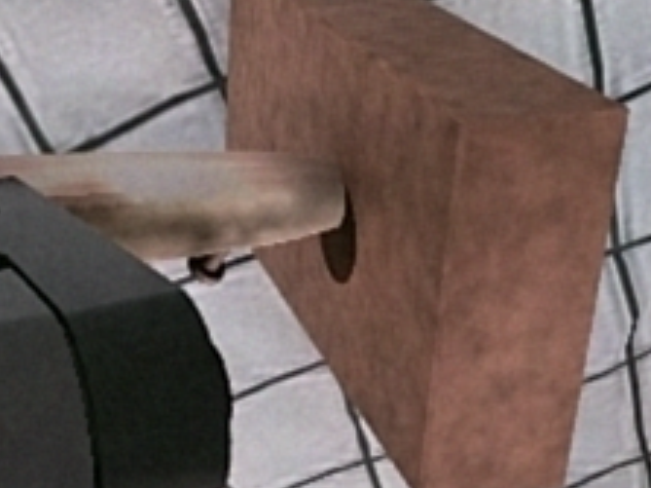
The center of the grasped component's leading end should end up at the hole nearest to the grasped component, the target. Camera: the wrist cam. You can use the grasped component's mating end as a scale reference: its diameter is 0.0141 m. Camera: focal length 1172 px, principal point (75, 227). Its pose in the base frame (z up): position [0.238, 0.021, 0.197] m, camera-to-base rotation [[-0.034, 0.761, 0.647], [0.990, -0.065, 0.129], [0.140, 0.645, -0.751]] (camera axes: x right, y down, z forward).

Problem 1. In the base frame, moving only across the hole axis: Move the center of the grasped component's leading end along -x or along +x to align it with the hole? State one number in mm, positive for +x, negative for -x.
7.3

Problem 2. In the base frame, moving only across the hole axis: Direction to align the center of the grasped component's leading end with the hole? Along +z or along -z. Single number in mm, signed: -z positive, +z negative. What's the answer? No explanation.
0.0

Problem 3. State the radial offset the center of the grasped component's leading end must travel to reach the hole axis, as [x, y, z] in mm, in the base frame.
[7.3, 0.1, 0.0]

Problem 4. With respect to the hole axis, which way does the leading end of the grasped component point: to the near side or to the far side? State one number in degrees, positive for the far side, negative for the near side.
0

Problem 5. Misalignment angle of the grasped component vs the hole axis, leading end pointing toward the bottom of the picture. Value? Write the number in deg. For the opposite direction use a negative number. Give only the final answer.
0

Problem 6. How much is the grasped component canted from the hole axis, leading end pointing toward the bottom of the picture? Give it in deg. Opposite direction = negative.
0

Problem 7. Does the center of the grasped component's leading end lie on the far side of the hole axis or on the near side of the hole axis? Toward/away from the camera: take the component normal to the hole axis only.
near side

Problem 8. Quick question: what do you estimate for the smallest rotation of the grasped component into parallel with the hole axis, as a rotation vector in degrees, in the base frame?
[0, 0, 0]

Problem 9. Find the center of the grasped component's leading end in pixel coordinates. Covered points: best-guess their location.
(333, 192)

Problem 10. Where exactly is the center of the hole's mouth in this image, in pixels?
(336, 229)

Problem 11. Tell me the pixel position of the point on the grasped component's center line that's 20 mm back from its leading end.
(200, 202)

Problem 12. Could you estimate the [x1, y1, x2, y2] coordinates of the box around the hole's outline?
[318, 174, 356, 284]

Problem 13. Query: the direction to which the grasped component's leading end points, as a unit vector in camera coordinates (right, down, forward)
[0.99, -0.08, 0.11]

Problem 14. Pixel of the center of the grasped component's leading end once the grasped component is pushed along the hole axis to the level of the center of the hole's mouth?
(344, 191)

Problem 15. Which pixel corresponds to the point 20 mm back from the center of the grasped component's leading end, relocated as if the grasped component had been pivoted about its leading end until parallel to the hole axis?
(201, 202)
